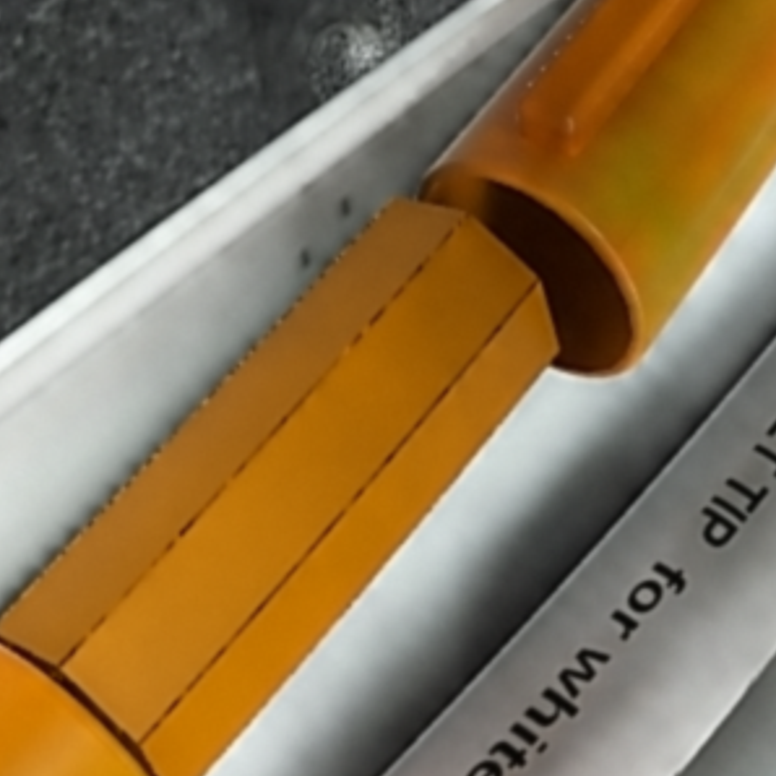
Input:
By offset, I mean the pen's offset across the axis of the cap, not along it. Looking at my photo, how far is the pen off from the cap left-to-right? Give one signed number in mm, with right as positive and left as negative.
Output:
-2.3 mm
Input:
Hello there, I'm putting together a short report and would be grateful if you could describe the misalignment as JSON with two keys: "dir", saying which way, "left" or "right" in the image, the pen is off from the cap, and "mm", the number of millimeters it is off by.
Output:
{"dir": "left", "mm": 2.3}
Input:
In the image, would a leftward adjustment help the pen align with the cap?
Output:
No
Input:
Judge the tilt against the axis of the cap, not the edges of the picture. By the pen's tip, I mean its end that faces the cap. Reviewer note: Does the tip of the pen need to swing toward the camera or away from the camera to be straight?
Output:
The tip needs to swing 5° toward the camera.
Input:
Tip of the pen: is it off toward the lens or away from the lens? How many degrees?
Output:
Away from the lens, 5°
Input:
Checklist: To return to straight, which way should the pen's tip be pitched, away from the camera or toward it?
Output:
The tip should be pitched 5° toward the camera.
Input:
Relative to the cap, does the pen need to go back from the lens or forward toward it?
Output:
Forward toward the lens, 2.5 mm.
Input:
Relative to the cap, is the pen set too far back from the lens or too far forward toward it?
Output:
Too far back from the lens, 2.5 mm.
